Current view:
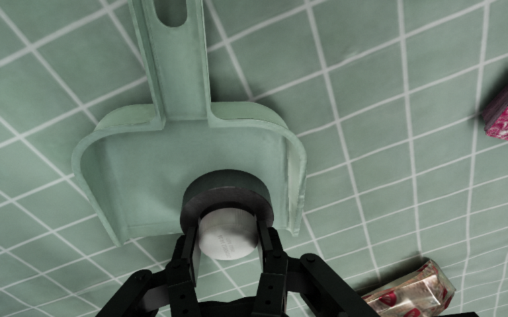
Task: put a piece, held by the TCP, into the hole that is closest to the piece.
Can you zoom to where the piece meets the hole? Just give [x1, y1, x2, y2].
[160, 150, 280, 270]
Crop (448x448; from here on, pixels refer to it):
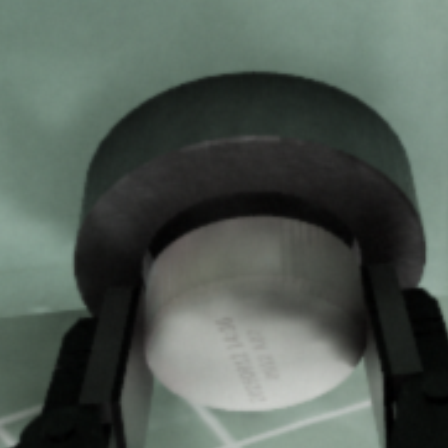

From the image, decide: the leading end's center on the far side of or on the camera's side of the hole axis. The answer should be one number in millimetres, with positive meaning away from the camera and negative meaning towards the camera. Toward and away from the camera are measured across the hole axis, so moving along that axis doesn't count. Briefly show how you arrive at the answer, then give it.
Leading end at (255, 284), hole at (253, 270)
Gap along the axis ≈ 3.7 mm
Pushed straight in, it lands at (254, 269)
Its miss has a component of 0.4 px towards the camera
Scale that way ≈ 3.47 px/mm
Offset = 0.4 / 3.47 = 0.1 mm
Answer: -0.1

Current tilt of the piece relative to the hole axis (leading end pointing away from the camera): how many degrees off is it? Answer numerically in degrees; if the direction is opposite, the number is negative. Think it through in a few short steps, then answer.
Leading end at (255, 284)
10 mm back along its center line: (256, 327)
If it were straight, that would be at (256, 325)
The difference has a component of 3.0 px away from the camera
At about 3.49 px/mm, that's 3.0 / 3.49 = 0.9 mm
Its rear end leans asin(0.9 / 10) = 5° that way, so its leading end points towards the camera
Answer: -5
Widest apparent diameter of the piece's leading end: 215 px
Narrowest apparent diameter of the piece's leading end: 130 px
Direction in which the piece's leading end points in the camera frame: [-0.09, -0.64, 0.76]
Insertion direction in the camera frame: [-0.09, -0.58, 0.81]
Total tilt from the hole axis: 5°
